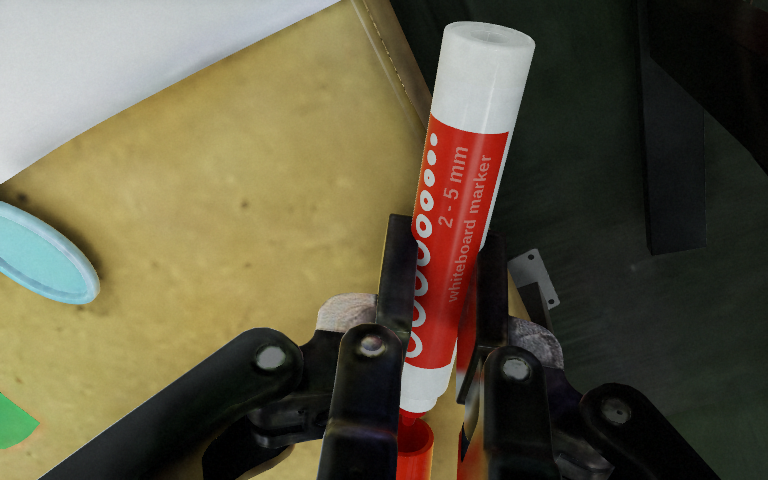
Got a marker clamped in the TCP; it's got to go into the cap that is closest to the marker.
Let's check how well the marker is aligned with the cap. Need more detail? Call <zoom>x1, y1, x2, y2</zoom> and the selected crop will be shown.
<zoom>340, 290, 520, 470</zoom>
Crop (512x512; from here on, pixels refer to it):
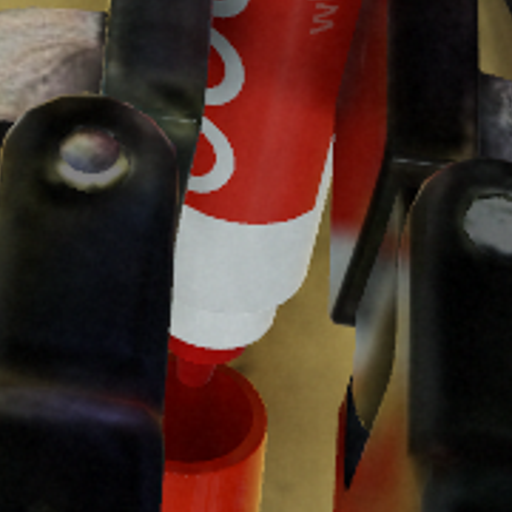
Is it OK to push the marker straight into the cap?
No. Swing the marker's rear end 4° to the left, pivoting on its leading end. Move the marker 2.2 mm toward the viewer. Then push it straight in.
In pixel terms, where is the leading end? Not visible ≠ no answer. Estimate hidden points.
[193, 375]
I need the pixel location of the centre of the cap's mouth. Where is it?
[183, 410]
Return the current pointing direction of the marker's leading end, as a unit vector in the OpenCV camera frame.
[-0.13, 0.85, 0.51]
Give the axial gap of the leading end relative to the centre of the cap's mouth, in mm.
2.7
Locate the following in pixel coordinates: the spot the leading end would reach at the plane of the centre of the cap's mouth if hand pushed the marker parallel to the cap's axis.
[191, 395]
